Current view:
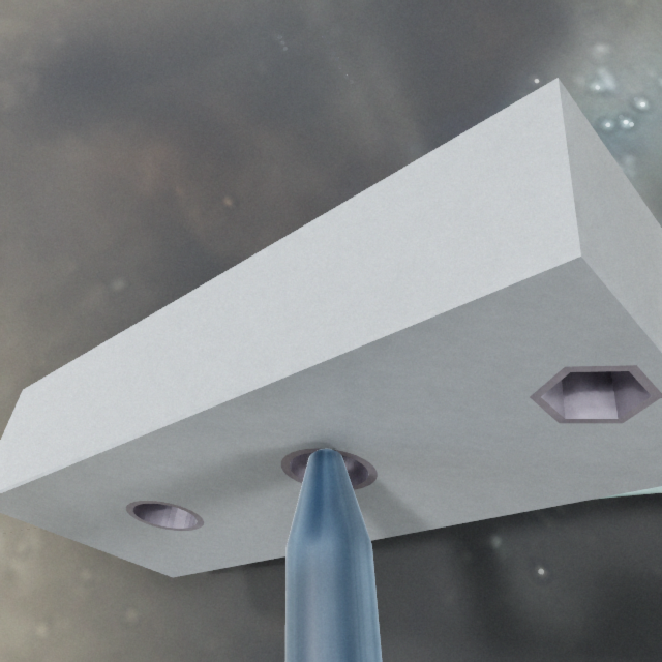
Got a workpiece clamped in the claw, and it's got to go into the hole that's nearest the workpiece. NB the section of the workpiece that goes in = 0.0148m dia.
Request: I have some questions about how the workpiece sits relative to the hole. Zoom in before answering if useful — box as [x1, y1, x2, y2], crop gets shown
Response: [130, 262, 530, 662]
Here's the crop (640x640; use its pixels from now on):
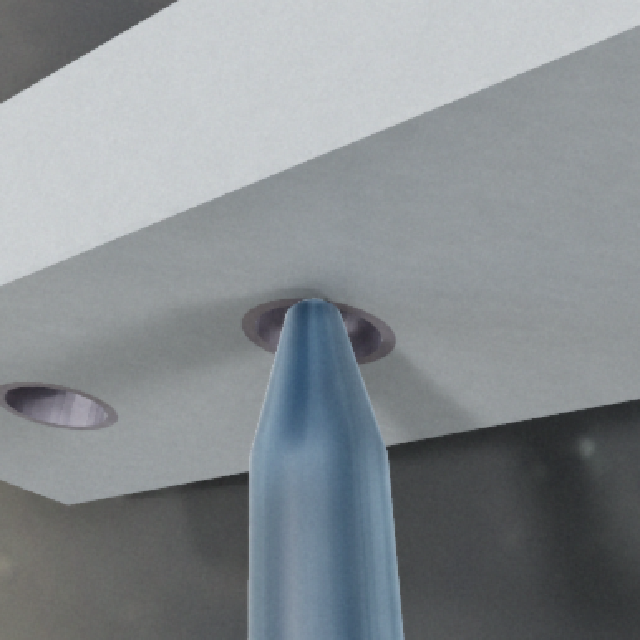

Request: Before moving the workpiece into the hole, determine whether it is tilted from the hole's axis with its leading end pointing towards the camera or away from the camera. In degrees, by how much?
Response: Away, 9°

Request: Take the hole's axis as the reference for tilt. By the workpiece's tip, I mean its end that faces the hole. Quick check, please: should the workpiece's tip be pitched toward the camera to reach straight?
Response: Yes

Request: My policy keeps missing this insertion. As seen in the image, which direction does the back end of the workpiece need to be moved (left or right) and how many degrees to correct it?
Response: Left, 8 degrees

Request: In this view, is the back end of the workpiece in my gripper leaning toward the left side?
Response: No

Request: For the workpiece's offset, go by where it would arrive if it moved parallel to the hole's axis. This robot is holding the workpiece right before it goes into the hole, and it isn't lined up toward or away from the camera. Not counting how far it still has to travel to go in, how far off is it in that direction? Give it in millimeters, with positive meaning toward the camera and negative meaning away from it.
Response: +11.3 mm
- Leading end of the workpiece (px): [312, 308]
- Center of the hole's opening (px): [318, 334]
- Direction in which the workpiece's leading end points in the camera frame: [-0.04, -0.72, 0.69]
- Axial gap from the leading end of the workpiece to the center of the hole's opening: 1.9 mm
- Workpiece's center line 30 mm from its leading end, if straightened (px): [277, 571]
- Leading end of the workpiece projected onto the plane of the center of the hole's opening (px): [314, 293]
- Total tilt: 12°
